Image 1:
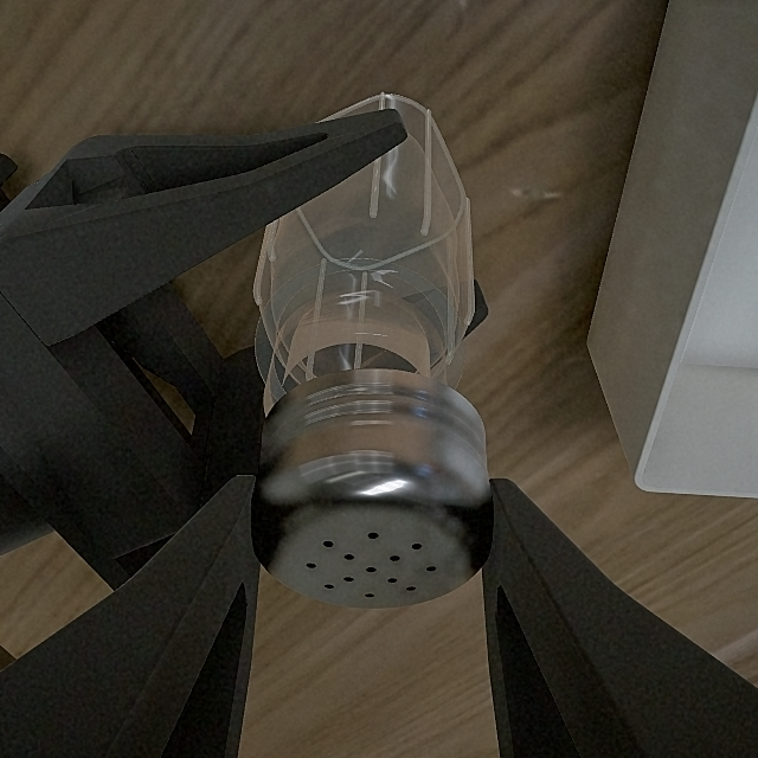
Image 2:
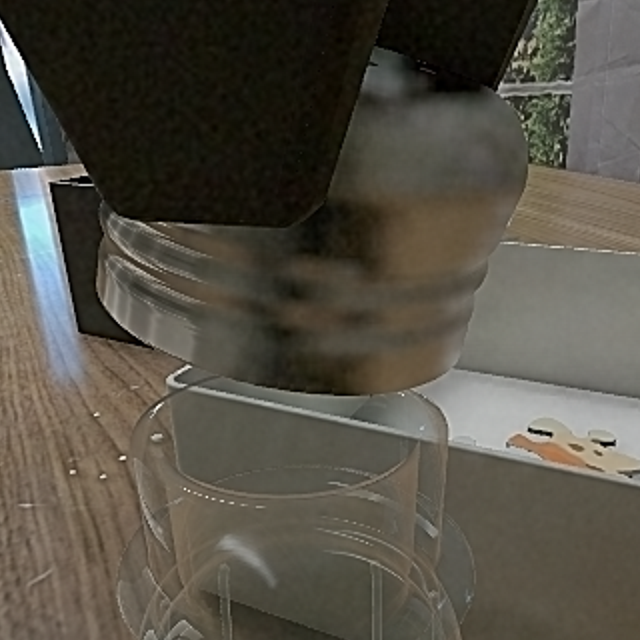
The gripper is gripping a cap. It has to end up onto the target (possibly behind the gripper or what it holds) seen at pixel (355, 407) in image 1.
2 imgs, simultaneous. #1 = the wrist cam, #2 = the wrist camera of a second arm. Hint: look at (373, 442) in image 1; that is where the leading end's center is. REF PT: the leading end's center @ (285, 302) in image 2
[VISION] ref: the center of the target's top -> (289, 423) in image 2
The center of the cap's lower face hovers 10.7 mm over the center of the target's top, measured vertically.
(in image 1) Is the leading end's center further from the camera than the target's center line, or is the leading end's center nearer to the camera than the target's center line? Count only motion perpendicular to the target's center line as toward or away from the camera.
nearer
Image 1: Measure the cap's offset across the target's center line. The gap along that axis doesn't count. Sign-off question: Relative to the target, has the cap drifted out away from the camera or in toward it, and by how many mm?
In toward the camera, 1.8 mm
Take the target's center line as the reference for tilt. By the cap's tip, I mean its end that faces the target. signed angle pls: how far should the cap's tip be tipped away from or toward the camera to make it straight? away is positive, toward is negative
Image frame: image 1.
+13°
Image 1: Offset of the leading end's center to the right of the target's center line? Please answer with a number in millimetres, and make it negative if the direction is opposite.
3.2
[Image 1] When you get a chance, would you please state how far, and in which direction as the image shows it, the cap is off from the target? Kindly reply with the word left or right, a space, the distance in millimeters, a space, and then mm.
right 3.2 mm
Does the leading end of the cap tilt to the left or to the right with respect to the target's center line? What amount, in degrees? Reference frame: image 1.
left, 2°
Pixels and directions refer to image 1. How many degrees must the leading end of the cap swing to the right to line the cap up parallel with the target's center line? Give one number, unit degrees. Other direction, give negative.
2
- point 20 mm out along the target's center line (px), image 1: (348, 492)
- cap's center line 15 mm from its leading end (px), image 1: (372, 529)
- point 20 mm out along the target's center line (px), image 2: (279, 204)
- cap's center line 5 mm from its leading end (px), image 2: (294, 250)
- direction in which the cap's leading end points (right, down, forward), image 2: [-0.19, 0.80, 0.57]
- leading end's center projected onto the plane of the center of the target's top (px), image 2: (289, 407)
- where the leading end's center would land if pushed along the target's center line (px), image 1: (376, 400)
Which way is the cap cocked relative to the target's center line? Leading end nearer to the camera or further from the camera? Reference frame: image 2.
further
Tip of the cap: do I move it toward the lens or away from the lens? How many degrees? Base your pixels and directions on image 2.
Toward the lens, 5°
